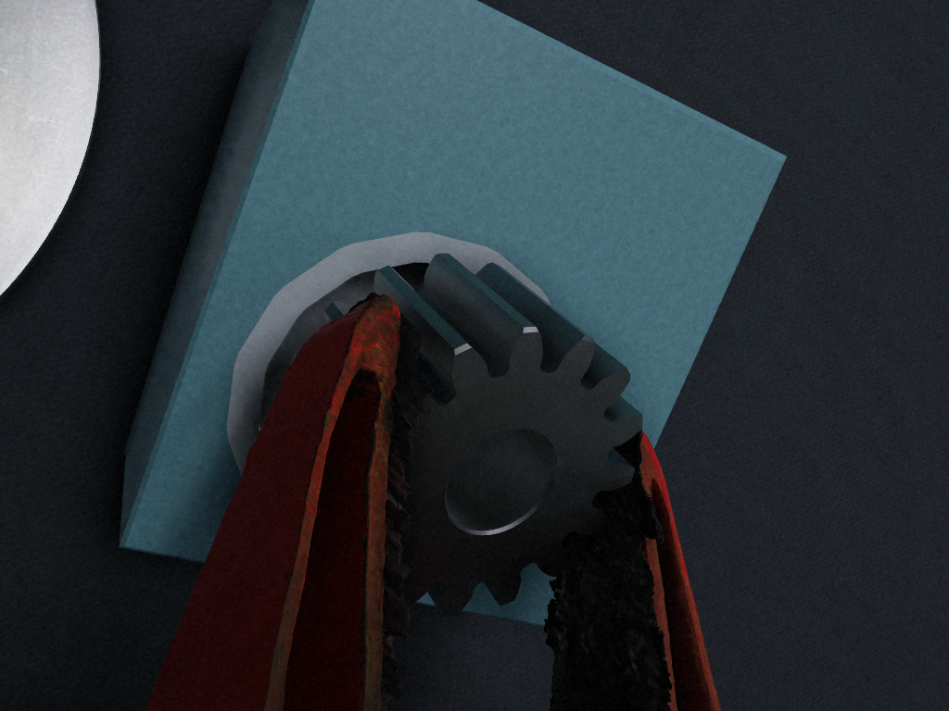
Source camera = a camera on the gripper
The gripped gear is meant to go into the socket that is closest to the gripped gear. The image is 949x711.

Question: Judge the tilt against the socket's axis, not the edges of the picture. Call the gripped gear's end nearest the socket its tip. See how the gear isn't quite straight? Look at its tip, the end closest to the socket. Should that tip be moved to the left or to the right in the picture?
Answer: Right

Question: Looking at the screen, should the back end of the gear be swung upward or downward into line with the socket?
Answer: upward

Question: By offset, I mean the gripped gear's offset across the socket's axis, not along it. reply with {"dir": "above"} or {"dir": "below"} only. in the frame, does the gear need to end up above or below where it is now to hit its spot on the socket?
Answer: {"dir": "below"}

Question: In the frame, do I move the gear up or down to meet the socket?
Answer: down

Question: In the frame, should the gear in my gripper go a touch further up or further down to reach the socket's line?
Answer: down

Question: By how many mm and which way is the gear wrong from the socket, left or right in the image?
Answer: 0.9 mm right

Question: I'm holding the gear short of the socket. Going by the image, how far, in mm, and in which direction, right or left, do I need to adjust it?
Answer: 0.9 mm, left

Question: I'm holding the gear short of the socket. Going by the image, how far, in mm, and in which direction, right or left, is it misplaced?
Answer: 0.9 mm, right
